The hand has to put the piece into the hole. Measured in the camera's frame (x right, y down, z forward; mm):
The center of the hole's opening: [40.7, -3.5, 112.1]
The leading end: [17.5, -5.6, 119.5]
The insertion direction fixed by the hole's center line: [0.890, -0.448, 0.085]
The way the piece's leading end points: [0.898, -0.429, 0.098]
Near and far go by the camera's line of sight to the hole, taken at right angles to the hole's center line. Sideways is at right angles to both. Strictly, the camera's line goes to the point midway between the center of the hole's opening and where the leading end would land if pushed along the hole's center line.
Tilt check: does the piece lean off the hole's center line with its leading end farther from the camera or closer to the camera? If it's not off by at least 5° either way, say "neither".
neither
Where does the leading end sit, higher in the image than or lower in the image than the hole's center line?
Higher
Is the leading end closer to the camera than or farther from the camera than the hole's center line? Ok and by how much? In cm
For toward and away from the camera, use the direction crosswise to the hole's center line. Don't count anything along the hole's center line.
Farther, 0.80 cm
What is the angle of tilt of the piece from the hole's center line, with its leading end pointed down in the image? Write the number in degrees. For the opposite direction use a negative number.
+1
